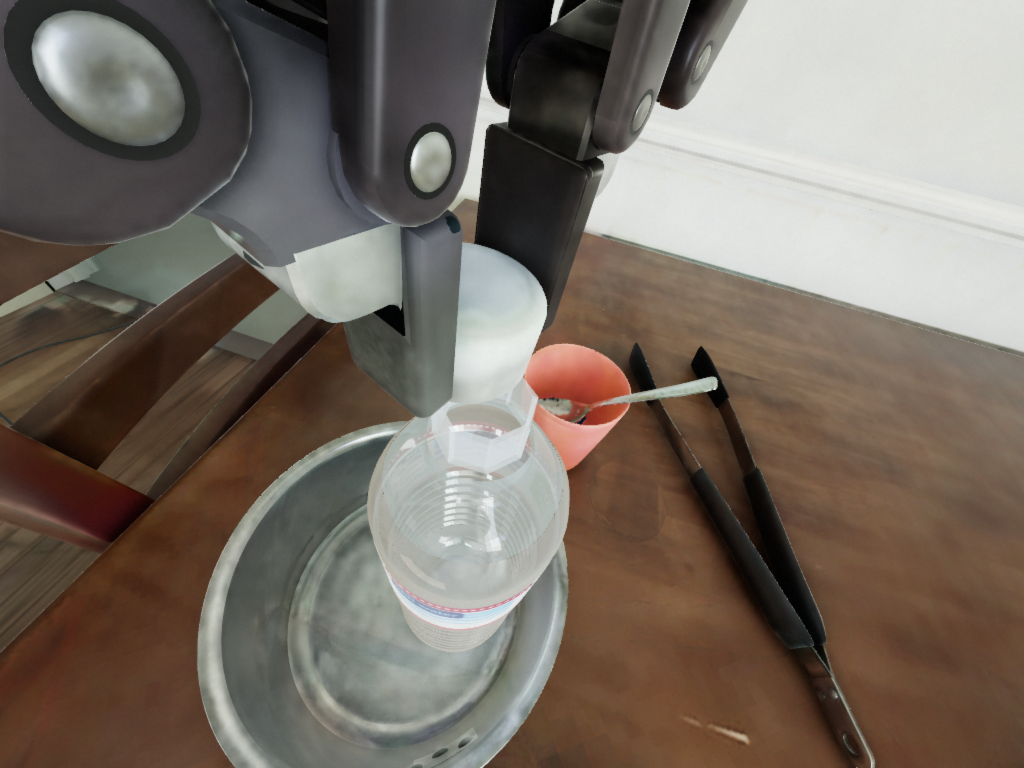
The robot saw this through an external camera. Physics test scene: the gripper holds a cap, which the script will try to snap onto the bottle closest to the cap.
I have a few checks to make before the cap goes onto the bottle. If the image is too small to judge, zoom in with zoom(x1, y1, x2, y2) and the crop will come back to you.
zoom(290, 170, 580, 460)
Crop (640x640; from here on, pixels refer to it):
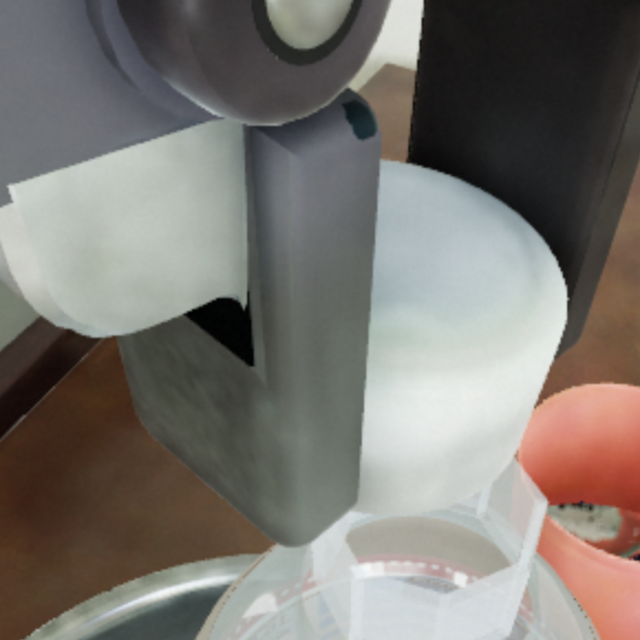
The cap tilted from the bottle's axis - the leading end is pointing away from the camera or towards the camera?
away
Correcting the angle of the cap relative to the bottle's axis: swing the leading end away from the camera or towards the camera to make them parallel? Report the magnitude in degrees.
towards, 4 degrees
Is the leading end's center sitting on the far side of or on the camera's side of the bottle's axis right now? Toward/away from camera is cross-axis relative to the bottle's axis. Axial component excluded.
far side
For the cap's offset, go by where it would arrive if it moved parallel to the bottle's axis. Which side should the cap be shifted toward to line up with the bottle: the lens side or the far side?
the lens side
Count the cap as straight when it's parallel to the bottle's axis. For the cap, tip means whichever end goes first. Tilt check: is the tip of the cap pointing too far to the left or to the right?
left
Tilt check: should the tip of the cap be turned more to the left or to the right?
right
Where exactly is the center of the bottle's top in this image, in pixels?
(433, 504)
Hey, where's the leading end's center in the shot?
(378, 390)
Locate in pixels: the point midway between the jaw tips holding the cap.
(374, 391)
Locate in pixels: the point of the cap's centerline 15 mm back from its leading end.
(400, 272)
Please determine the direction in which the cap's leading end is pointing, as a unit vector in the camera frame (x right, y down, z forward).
[-0.23, 0.59, 0.77]
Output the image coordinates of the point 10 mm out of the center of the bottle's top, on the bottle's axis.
(443, 439)
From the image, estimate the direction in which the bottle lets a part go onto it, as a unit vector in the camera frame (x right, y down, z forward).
[-0.15, 0.65, 0.74]
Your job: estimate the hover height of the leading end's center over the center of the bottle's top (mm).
10 mm
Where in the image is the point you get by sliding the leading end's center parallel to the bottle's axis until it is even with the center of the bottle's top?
(374, 455)
